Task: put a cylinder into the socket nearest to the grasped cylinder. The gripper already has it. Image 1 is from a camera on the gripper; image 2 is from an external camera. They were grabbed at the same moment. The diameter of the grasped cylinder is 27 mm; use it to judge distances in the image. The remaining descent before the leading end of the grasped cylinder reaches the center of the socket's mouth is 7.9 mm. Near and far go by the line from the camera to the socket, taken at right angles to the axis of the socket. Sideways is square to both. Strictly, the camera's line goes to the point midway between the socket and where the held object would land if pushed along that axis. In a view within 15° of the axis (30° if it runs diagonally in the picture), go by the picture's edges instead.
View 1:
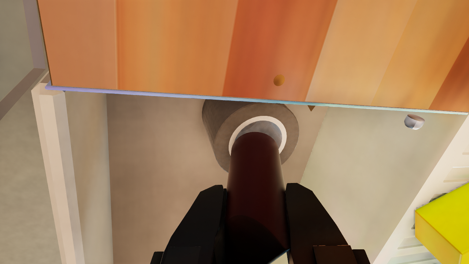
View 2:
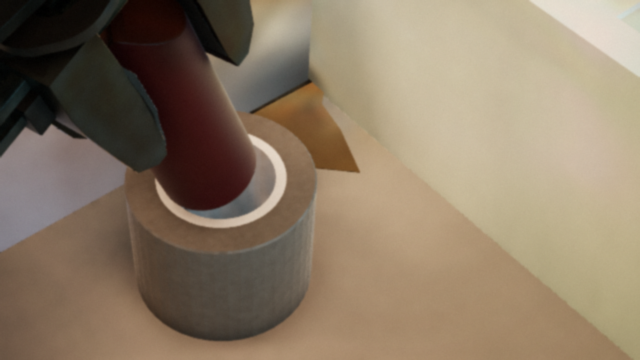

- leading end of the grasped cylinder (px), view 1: x=254, y=152
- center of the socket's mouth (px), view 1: x=258, y=143
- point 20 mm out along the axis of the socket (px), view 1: x=270, y=163
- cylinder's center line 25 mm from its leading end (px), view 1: x=255, y=178
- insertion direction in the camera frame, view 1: [-0.26, -0.50, 0.82]
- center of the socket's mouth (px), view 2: x=221, y=176
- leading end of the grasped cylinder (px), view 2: x=209, y=167
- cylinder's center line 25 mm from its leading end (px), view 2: x=179, y=119
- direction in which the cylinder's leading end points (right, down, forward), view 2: [0.21, 0.48, 0.85]
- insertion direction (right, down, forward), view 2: [-0.05, 0.66, 0.75]
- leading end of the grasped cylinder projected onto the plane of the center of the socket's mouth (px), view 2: x=210, y=187
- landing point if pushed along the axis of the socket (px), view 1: x=250, y=144

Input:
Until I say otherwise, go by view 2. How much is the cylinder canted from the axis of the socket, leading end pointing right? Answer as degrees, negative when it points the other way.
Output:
16

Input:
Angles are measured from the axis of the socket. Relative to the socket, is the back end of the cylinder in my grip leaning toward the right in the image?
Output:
No

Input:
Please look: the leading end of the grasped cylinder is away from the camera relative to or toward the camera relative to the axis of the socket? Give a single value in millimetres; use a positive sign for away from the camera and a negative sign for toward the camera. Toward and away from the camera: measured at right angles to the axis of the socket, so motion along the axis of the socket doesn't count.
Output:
-3.6

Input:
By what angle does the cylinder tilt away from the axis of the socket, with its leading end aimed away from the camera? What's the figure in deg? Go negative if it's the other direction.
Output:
10

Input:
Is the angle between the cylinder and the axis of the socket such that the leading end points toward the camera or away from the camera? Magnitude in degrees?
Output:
10 degrees away

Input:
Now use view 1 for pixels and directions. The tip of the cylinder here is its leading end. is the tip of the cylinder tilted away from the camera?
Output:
yes

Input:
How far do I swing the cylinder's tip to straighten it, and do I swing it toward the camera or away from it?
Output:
13°, toward the camera

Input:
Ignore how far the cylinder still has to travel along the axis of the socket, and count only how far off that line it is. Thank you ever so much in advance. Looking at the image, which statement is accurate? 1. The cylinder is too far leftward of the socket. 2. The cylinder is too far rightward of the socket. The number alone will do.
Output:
1
